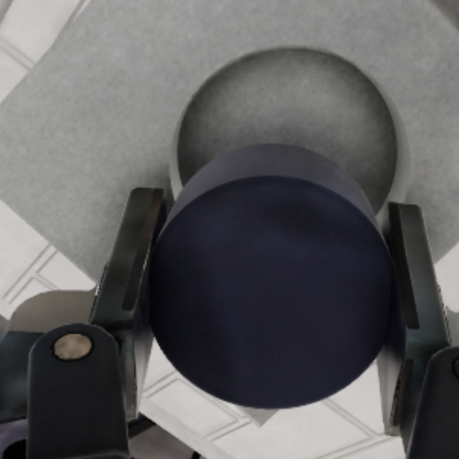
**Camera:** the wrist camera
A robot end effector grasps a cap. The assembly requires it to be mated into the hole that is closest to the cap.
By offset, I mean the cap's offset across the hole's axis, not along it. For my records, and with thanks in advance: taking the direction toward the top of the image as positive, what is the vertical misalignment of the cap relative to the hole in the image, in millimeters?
-15.5 mm
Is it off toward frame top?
No
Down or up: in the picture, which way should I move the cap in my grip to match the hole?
up
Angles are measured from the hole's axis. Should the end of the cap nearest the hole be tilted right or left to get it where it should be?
left
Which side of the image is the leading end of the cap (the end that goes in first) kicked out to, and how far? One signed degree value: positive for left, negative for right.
-2°
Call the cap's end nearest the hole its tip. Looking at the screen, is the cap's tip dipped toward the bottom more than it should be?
No
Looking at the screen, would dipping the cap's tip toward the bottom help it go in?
Yes
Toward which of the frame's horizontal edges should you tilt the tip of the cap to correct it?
Toward the bottom edge
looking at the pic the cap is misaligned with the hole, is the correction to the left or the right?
to the right
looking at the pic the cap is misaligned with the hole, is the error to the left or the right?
to the left
